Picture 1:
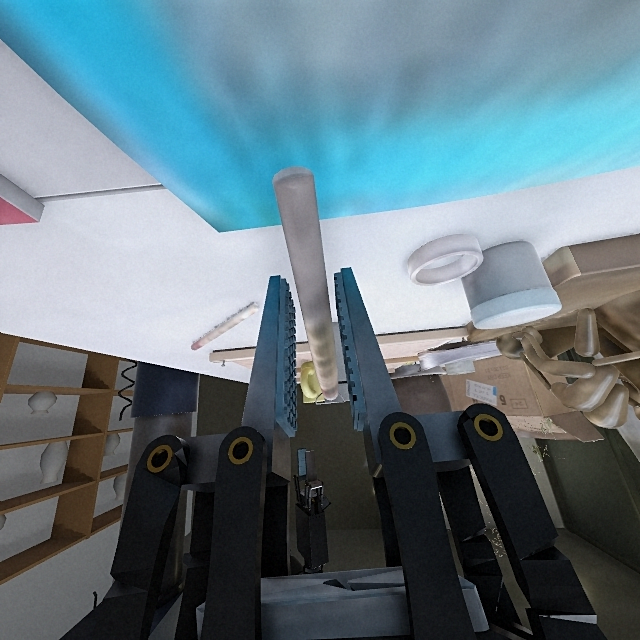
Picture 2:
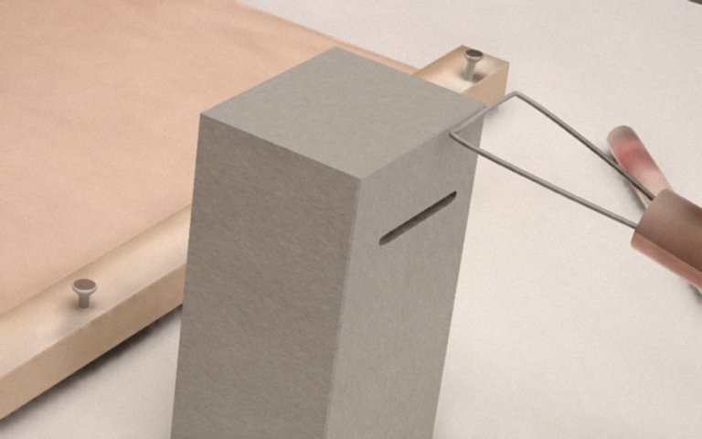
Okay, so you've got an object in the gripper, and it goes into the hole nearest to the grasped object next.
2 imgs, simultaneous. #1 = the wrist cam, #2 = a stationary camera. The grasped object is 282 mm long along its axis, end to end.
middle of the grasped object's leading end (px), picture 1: (330, 402)
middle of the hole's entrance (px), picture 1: (345, 382)
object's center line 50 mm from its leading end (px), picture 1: (328, 392)
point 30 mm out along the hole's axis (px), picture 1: (346, 380)
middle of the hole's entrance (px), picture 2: (418, 218)
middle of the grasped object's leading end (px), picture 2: (478, 111)
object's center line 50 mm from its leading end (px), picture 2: (644, 210)
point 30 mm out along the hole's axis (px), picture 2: (520, 260)
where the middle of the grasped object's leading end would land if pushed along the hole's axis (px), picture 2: (473, 109)
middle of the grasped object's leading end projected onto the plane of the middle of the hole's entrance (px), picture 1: (330, 402)

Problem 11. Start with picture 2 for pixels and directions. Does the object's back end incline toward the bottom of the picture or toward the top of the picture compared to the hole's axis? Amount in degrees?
down, 9°

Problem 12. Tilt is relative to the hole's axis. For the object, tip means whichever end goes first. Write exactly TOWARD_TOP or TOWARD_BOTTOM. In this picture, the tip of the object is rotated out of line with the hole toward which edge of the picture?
TOWARD_TOP

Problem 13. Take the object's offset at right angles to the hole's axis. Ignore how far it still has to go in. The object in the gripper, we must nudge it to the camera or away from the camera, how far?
To the camera, 6.5 mm.

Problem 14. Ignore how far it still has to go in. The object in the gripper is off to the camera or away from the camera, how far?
Away from the camera, 6.5 mm.

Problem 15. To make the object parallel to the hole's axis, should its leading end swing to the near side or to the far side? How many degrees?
far side, 8°

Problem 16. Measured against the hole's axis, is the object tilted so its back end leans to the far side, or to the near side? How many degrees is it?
far side, 8°

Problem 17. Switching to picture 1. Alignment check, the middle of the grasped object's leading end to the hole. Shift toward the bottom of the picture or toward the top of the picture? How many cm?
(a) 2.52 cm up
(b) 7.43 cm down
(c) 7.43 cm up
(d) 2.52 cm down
a
